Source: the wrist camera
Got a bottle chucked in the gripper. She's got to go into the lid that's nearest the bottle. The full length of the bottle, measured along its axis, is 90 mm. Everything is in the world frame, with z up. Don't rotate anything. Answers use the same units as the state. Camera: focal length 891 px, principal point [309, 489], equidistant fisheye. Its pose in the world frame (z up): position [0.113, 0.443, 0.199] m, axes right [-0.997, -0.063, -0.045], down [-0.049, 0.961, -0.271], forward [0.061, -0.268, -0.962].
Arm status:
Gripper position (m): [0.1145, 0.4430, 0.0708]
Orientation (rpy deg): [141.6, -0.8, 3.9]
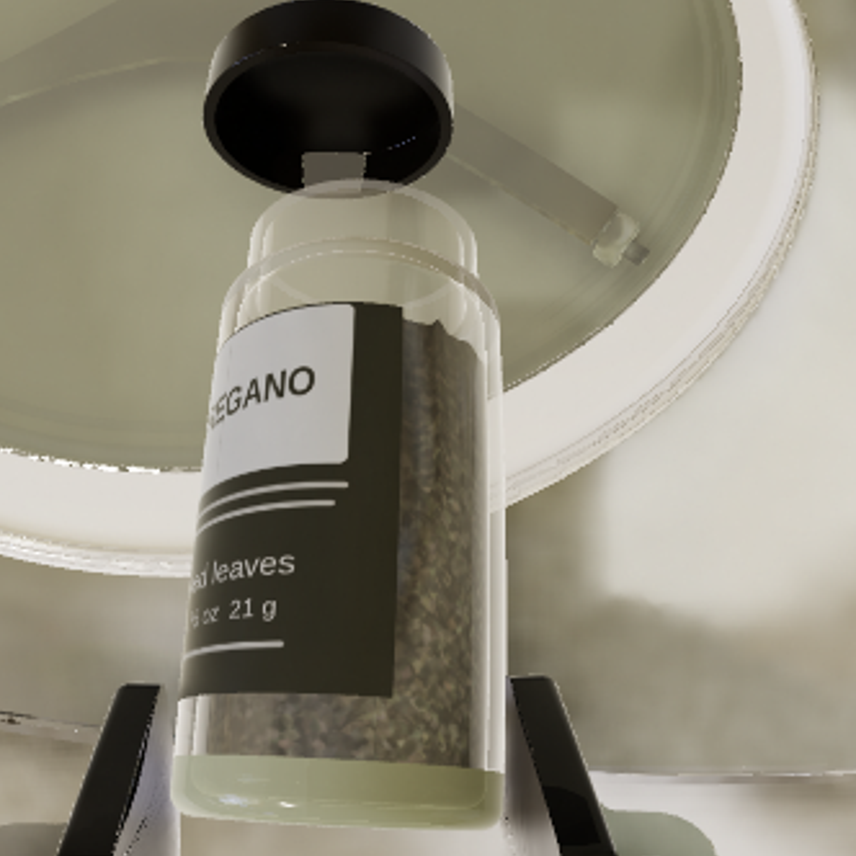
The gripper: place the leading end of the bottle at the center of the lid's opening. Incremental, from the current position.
[0.0073, -0.0249, 0.0017]
